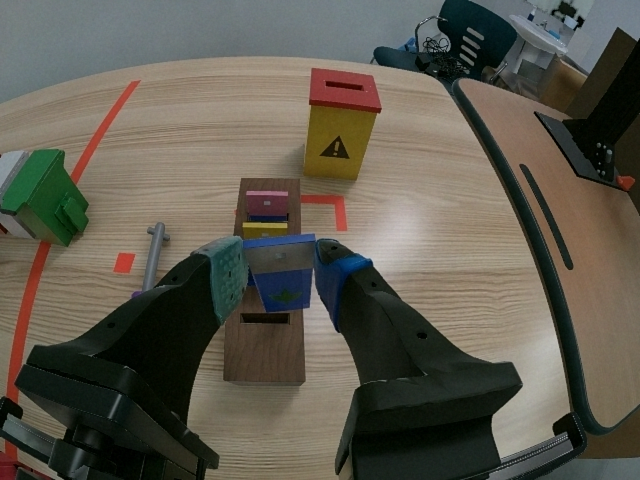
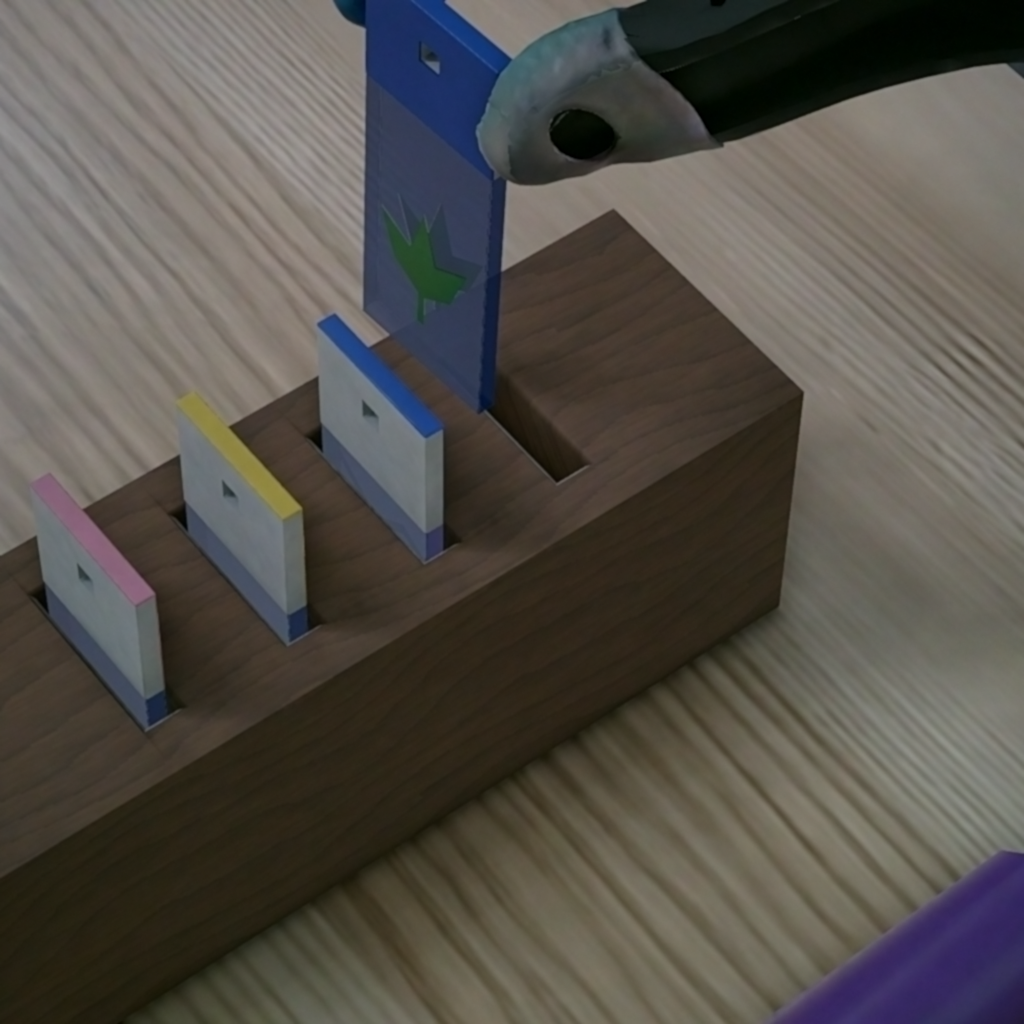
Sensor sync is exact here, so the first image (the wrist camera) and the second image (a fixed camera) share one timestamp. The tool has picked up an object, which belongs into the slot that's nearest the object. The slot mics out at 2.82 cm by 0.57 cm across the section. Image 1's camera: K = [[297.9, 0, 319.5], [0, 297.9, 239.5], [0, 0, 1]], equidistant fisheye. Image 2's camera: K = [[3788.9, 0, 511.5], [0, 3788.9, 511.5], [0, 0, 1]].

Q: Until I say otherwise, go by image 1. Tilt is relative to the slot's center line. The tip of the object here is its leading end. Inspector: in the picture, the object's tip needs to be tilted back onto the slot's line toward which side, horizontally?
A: Left
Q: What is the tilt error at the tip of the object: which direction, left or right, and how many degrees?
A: Right, 3°
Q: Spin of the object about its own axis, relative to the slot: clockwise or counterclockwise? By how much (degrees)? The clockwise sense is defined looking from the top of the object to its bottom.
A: 6 deg counterclockwise
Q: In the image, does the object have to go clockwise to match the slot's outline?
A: Yes.
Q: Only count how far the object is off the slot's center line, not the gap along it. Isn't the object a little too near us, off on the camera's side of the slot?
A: No
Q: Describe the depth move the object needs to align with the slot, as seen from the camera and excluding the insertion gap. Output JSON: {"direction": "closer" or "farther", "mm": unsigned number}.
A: {"direction": "closer", "mm": 4.6}
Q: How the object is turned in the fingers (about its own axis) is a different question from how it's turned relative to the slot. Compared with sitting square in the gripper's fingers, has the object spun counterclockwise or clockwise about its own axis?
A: counterclockwise
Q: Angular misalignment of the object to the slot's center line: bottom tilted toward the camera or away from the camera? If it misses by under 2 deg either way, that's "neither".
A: neither
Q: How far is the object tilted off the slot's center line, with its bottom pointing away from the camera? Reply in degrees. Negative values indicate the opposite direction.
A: -1
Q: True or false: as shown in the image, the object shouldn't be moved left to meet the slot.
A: False
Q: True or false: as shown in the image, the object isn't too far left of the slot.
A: True
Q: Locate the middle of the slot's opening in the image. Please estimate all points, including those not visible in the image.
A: [264, 318]
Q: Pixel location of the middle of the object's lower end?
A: [287, 308]
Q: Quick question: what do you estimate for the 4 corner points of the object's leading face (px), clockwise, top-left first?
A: [265, 307], [309, 303], [309, 308], [265, 312]
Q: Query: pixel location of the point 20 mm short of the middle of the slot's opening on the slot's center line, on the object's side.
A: [262, 308]
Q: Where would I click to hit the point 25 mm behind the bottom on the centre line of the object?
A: [285, 292]
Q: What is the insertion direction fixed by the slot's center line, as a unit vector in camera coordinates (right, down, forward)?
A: [-0.12, 0.51, 0.85]
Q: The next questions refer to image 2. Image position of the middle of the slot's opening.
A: [513, 411]
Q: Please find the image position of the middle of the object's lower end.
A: [427, 357]
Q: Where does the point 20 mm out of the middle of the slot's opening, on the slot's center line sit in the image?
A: [515, 322]
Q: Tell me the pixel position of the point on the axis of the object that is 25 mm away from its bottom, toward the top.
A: [431, 251]
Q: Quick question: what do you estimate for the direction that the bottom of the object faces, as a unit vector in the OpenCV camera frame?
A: [-0.04, 0.57, 0.82]
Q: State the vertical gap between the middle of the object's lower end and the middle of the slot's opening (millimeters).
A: 3.3
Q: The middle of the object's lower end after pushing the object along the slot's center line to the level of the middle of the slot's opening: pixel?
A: [427, 371]
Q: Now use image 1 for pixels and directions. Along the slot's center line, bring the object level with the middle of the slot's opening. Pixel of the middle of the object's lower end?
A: [287, 309]
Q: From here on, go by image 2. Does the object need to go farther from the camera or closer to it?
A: Closer to the camera, by 7.4 mm.
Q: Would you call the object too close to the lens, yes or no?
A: No
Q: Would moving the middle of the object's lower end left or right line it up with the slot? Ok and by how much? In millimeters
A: 12.8 mm right
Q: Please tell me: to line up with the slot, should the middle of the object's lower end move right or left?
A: right
